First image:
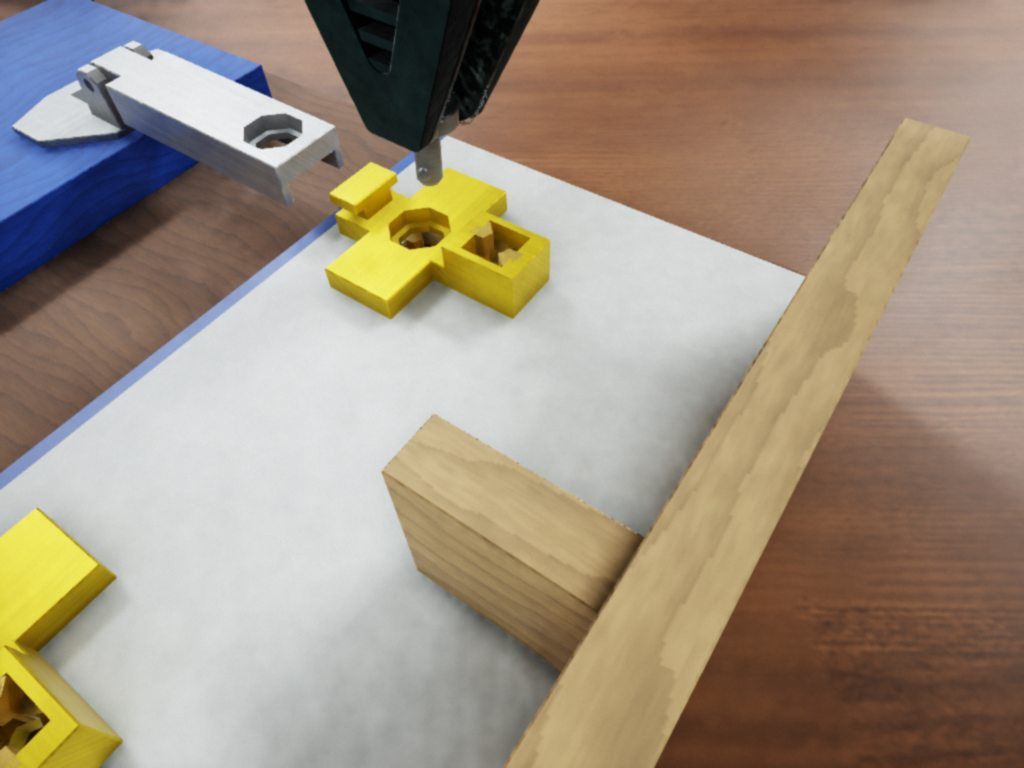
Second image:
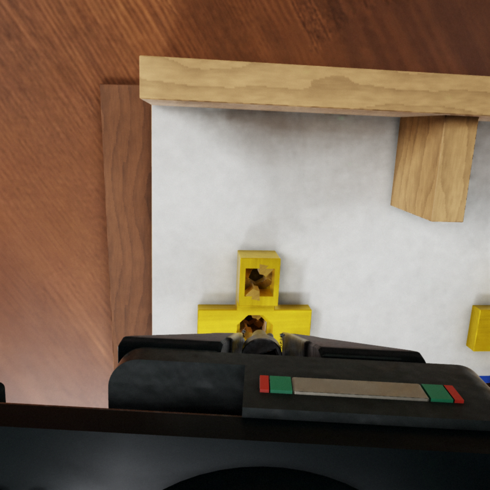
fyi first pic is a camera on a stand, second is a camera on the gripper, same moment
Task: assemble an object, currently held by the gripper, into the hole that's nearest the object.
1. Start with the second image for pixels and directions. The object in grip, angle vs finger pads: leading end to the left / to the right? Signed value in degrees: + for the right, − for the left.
-3
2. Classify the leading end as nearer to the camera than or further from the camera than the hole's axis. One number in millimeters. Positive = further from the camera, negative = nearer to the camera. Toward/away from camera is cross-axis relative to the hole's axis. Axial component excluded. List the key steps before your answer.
The second image: leading end at x=259, y=335, hole at x=254, y=332
The first image: leading end at x=430, y=182, hole at x=419, y=228
Let g be the gap along the axis, d the offset away from the second image's camera, and s the offset to the right in the second image
s ≈ 1.4 mm
In the second image it looks 1.7 mm out along the axis: 0.42 g + 0.91 d - 0.01 s = 1.7
In the first image it looks 9.8 mm out along the axis: 0.77 g + 0.29 d - 0.57 s = 9.8
Solving: g = 15.8 mm, d = -5.4 mm
So: -5.4
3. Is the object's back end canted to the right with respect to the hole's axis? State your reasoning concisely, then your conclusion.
Leading end at x=259, y=335
10 mm back along its center line: x=260, y=346
If it were straight, that would be at x=263, y=346
The difference has a component of 2.5 px to the left
At about 2.72 px/mm, that's 2.5 / 2.72 = 0.9 mm
Its back end leans asin(0.9 / 10) = 5° that way, so its leading end points to the right
So: No
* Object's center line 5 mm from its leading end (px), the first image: x=428, y=162
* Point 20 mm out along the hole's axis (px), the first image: x=407, y=159
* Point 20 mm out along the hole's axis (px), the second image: x=261, y=353
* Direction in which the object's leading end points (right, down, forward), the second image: [-0.02, -0.25, 0.97]
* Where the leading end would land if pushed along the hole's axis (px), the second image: x=254, y=319
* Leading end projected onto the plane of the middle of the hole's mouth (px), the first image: x=438, y=235
